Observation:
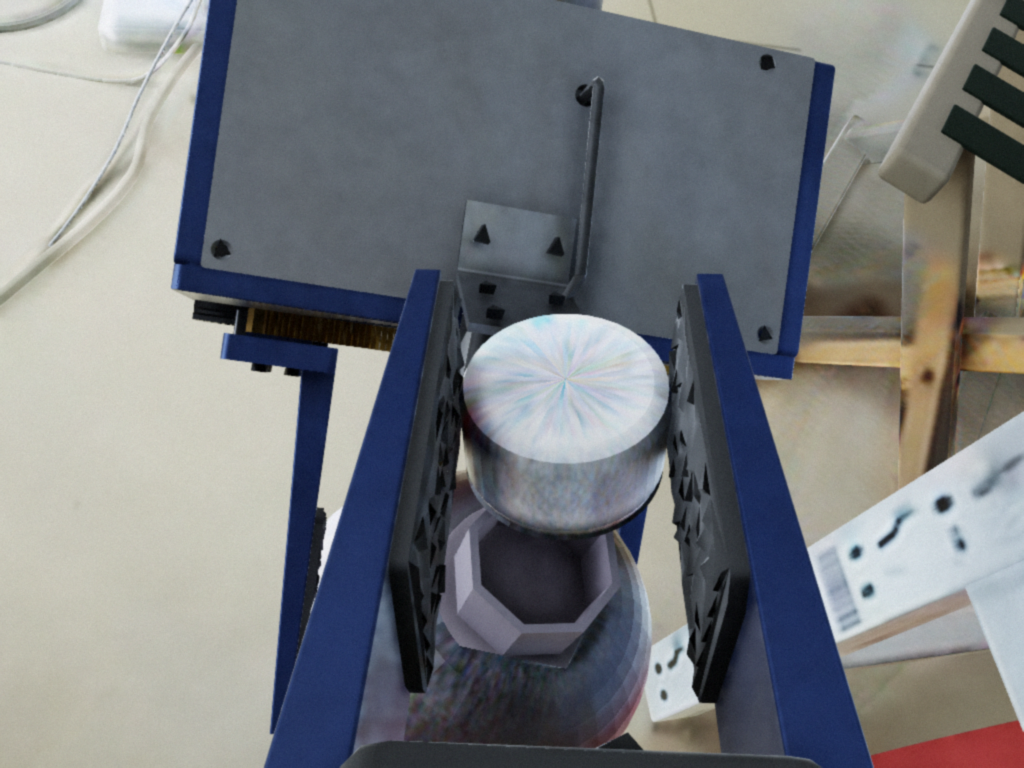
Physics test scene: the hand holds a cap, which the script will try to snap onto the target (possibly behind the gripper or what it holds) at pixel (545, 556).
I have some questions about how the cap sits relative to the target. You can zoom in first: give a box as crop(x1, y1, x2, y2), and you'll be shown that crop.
crop(310, 220, 820, 730)
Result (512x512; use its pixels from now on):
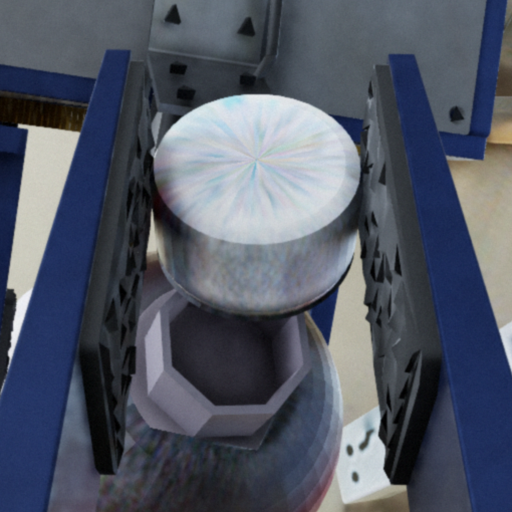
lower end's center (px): (255, 238)
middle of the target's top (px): (235, 337)
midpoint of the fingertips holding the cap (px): (256, 128)
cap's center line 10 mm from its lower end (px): (255, 197)
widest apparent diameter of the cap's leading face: 198 px
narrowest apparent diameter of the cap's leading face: 155 px
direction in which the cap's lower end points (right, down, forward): [0.04, 0.69, 0.73]
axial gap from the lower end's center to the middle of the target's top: 9.8 mm
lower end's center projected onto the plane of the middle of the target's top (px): (239, 262)
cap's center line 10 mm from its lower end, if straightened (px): (273, 210)

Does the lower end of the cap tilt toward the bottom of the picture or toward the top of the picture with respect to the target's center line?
down

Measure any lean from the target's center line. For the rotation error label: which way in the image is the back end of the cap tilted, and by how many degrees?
Left, 15°

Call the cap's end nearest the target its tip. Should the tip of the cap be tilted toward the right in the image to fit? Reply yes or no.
no

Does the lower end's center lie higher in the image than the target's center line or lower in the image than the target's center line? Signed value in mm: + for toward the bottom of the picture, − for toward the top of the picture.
-13.5
